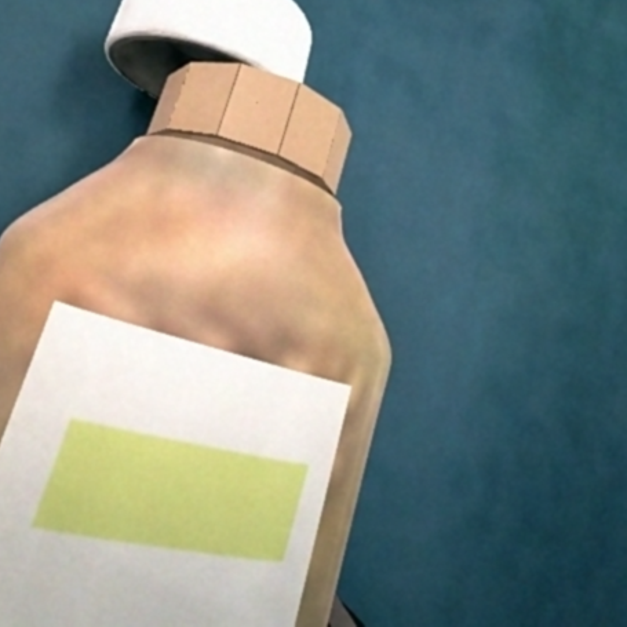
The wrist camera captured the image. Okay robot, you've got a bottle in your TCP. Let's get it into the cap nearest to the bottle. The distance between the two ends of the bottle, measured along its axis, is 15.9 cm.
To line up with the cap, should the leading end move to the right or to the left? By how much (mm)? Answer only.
12.4 mm left
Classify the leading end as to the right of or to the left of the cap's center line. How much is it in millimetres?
12.4 mm right
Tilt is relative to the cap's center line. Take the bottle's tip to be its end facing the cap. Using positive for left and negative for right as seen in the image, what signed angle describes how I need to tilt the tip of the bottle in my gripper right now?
2°
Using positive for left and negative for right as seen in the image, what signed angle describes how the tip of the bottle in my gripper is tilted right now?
-2°
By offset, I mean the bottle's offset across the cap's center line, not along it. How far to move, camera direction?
8.7 mm away from the camera.
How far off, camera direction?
8.7 mm too close to the camera.
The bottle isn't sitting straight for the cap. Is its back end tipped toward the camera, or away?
Toward
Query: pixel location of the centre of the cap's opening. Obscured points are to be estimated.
(199, 87)
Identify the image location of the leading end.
(256, 114)
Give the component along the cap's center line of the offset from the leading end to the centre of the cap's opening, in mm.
4.8
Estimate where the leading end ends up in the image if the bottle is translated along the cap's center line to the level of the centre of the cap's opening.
(262, 90)
